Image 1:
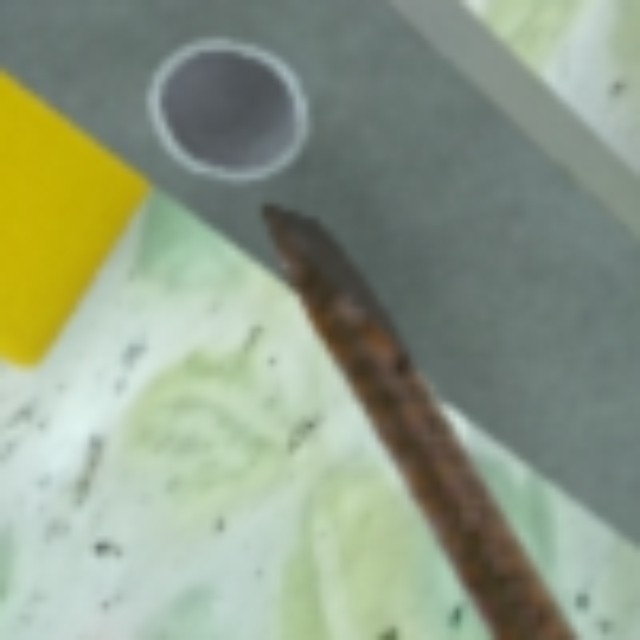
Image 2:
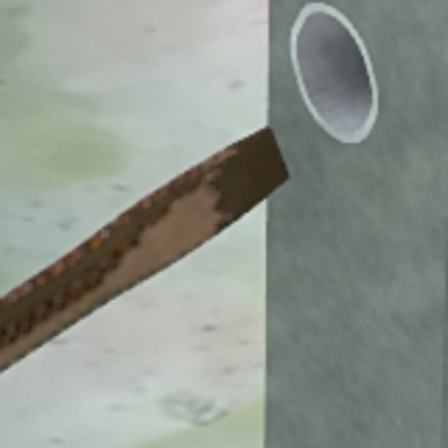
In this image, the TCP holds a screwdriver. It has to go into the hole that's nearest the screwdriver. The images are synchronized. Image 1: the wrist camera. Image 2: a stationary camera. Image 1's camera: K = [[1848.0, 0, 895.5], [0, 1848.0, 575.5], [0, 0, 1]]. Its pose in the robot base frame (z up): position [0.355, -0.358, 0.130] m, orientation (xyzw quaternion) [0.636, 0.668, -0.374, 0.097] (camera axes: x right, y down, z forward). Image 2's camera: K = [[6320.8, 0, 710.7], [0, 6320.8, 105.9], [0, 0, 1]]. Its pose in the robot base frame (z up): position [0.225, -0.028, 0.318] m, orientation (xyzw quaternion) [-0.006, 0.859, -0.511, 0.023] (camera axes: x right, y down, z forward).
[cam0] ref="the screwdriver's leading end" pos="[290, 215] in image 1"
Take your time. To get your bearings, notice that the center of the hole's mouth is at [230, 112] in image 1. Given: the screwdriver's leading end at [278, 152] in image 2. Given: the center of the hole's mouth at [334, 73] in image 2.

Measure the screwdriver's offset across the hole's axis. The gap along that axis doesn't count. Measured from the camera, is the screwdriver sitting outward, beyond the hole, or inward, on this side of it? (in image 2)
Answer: Outward

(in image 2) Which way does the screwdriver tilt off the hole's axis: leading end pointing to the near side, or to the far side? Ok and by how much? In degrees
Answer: 8° to the near side

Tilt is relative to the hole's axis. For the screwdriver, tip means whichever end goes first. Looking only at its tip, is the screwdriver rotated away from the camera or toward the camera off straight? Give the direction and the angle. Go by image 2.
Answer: Toward the camera, 8°

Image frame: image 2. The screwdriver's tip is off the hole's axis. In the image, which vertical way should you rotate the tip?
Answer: Down

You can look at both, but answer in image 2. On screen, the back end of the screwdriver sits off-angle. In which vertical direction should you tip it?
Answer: Up
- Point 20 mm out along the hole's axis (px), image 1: [278, 231]
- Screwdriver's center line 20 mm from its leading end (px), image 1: [380, 370]
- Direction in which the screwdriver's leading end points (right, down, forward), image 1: [-0.51, -0.69, 0.51]
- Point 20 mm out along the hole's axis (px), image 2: [142, 156]
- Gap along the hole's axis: 3.6 mm
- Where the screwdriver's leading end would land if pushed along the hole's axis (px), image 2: [312, 137]
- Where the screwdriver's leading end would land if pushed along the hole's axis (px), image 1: [281, 194]

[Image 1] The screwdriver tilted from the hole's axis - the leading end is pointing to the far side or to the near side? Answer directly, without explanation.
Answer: Near side

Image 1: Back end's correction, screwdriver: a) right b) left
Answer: b

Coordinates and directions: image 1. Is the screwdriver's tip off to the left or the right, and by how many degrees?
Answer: The left, 5°
